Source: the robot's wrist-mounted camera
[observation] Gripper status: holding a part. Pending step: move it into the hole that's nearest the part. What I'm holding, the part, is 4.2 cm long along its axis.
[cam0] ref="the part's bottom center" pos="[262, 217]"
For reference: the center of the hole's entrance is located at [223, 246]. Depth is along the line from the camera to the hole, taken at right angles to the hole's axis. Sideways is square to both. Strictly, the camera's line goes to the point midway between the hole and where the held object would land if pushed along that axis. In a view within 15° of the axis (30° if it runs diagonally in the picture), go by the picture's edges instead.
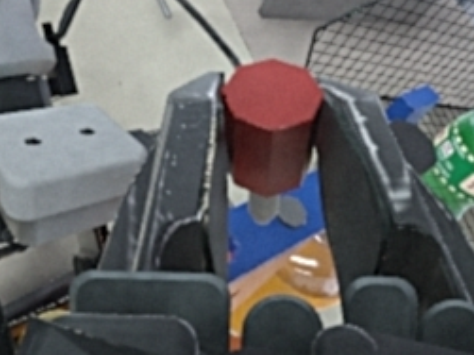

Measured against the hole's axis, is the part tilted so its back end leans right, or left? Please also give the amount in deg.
Left, 18.6°
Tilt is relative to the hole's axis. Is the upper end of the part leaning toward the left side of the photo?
Yes
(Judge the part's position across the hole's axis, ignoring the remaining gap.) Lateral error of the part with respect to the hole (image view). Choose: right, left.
Right
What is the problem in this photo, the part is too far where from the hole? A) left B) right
B
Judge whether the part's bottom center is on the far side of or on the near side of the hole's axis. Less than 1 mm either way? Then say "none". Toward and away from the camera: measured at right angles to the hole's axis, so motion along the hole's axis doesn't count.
Near side
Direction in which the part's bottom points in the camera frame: [0.00, 0.71, 0.70]
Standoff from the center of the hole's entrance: 24.4 mm
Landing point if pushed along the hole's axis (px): [223, 259]
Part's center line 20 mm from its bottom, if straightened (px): [302, 172]
